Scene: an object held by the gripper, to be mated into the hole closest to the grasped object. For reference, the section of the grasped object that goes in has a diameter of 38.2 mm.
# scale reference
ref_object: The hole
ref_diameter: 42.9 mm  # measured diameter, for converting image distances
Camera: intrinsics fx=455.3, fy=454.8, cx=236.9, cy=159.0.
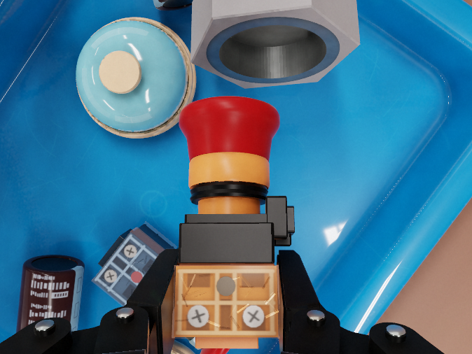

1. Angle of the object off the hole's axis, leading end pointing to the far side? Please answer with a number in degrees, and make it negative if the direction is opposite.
-1
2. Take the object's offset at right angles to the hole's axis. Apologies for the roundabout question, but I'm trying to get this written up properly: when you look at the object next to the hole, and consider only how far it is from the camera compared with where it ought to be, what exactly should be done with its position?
Move it farther from the camera
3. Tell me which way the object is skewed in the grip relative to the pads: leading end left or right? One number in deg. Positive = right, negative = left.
-1
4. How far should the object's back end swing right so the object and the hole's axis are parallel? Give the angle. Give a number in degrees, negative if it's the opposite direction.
0
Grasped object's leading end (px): (229, 111)
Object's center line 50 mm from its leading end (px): (229, 243)
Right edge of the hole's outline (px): (325, 53)
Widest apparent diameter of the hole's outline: 108 px
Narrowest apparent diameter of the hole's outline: 53 px
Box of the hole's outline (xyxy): [218, 25, 326, 78]
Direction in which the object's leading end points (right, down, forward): [0.00, -0.97, 0.25]
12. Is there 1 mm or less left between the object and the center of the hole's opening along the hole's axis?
No
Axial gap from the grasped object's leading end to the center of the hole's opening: 25 mm
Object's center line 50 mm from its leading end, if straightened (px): (229, 243)
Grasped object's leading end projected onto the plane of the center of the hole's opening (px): (229, 51)
